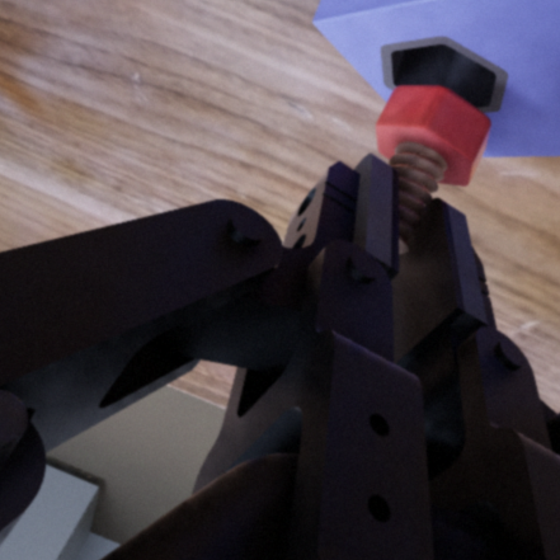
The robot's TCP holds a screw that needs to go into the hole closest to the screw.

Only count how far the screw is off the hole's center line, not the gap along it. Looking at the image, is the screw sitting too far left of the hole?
No
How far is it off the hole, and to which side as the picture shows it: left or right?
2.6 mm to the right
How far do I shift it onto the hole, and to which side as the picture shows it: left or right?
2.6 mm to the left
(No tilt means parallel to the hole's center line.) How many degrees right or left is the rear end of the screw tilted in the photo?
8° left.
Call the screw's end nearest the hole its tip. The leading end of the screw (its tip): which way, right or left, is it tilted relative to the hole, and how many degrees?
Right, 8°
